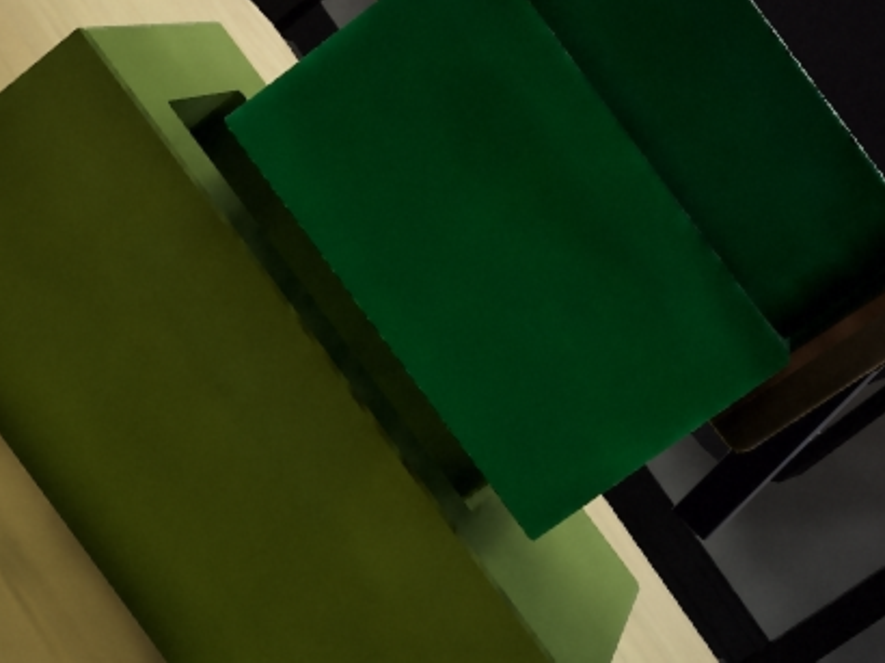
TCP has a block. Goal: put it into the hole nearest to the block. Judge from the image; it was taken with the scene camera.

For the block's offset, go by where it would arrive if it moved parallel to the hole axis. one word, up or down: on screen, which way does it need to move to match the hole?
up
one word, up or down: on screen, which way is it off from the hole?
down
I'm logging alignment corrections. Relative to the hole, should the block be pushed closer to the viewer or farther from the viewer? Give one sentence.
It should be pushed farther from the viewer.
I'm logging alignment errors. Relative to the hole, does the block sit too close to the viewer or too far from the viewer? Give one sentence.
It sits too close to the viewer.
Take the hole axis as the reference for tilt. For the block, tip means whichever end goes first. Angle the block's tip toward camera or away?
away
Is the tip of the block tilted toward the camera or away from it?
toward
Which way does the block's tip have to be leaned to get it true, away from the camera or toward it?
Away
